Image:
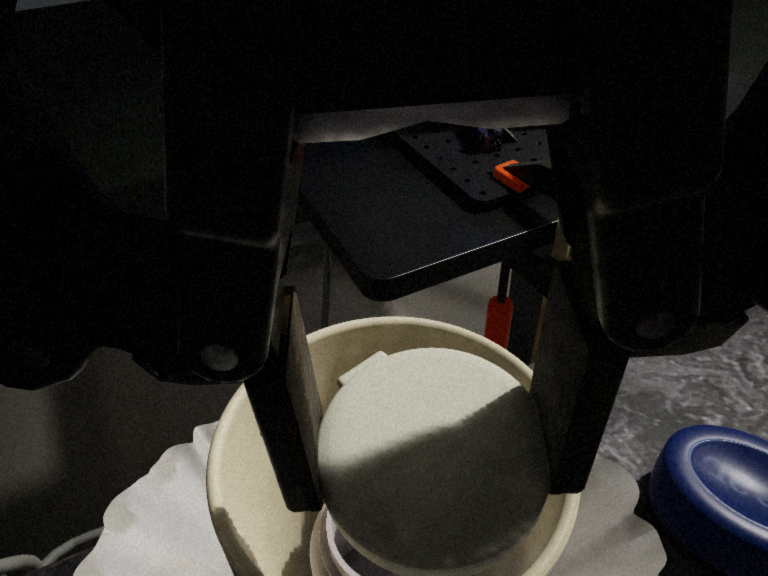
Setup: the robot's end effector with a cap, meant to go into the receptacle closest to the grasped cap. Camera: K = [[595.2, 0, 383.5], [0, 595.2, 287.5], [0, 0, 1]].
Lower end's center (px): (432, 460)
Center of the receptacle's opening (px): (392, 441)
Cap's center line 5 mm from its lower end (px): (432, 448)
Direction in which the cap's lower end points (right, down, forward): [0.07, 0.67, 0.74]
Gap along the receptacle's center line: 17.8 mm
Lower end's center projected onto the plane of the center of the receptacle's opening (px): (430, 508)
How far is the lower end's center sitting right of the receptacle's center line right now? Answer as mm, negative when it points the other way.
8.4
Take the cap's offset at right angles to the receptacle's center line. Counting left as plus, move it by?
8.4 mm
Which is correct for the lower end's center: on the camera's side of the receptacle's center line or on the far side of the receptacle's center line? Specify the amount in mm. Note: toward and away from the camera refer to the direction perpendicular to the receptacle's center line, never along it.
16.7 mm to the camera's side
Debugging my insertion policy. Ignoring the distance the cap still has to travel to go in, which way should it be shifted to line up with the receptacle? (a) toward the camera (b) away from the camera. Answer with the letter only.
b
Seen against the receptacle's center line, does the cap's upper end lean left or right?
Left
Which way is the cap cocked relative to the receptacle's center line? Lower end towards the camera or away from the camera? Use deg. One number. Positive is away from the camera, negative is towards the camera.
7
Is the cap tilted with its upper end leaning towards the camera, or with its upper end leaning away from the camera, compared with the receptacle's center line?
Towards
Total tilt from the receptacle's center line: 8°
